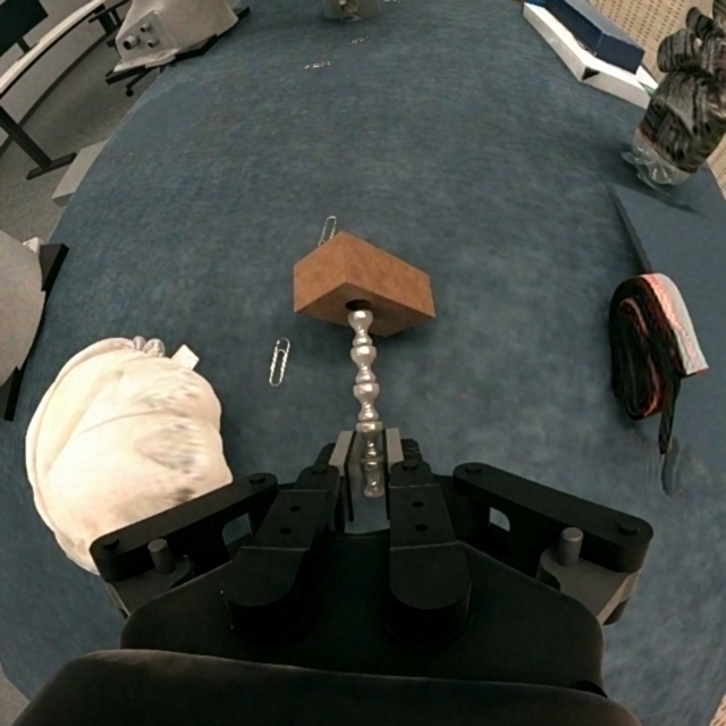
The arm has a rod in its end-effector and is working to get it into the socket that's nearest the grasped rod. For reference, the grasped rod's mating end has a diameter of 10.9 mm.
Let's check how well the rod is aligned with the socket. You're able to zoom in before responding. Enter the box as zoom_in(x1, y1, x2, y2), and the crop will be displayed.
zoom_in(280, 250, 420, 390)
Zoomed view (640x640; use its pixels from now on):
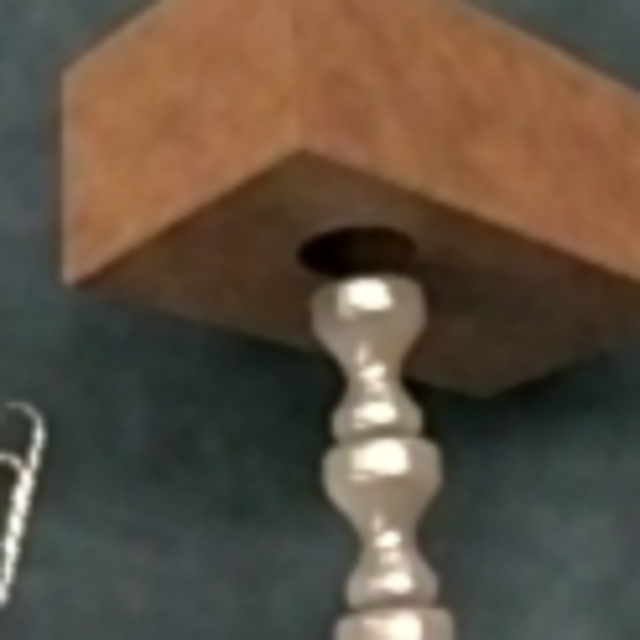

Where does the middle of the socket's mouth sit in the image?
(356, 252)

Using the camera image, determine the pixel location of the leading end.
(366, 289)

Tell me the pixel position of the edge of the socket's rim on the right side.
(417, 247)

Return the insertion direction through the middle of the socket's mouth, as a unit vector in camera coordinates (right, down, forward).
[-0.08, -0.96, 0.27]

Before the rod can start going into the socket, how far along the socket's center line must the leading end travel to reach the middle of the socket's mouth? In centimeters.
0.2 cm

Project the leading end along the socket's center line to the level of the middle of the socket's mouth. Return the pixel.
(364, 268)

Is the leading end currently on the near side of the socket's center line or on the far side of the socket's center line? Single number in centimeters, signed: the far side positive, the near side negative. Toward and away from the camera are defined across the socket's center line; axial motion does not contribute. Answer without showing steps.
0.4

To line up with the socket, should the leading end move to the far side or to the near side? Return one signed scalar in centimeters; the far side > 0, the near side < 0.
-0.4

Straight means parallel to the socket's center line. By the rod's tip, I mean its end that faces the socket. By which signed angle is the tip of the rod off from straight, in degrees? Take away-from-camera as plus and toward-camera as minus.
-5°
